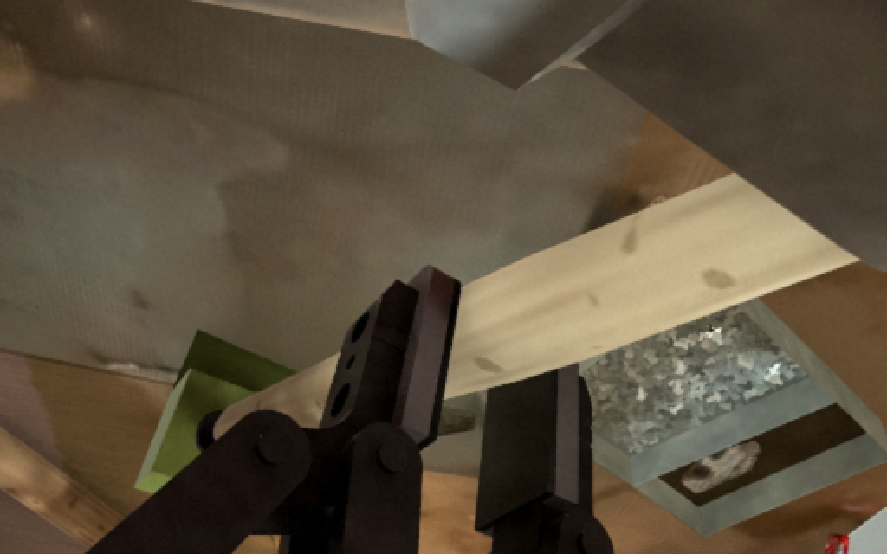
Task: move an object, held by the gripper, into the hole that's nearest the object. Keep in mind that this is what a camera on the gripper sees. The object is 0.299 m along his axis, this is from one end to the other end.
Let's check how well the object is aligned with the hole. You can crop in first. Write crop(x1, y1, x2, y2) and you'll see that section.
crop(130, 370, 310, 550)
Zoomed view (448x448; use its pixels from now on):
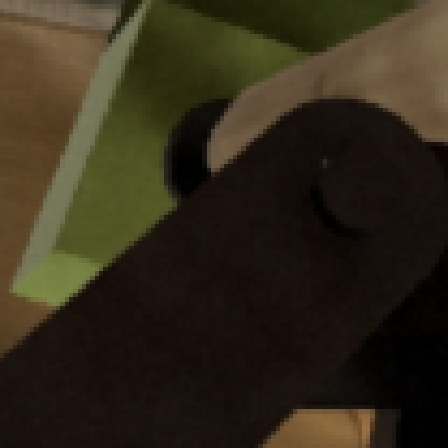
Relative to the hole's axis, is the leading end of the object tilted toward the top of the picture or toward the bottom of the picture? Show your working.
Leading end at (256, 155)
50 mm back along its center line: (347, 118)
If it were straight, that would be at (353, 77)
The difference has a component of 40.6 px toward the bottom of the picture
At about 7.05 px/mm, that's 40.6 / 7.05 = 5.8 mm
Its tail end leans asin(5.8 / 50) = 7° that way, so its leading end points toward the top of the picture
Final answer: Up
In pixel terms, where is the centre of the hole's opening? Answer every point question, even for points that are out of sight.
(243, 168)
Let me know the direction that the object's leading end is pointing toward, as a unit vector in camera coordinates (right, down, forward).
[-0.47, 0.26, 0.84]
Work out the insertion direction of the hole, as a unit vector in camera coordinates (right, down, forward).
[-0.48, 0.37, 0.80]
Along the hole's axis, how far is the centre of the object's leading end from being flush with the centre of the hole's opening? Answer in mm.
2.0 mm
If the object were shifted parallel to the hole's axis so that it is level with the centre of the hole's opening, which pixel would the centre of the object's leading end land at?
(253, 157)
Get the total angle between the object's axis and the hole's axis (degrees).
7 degrees
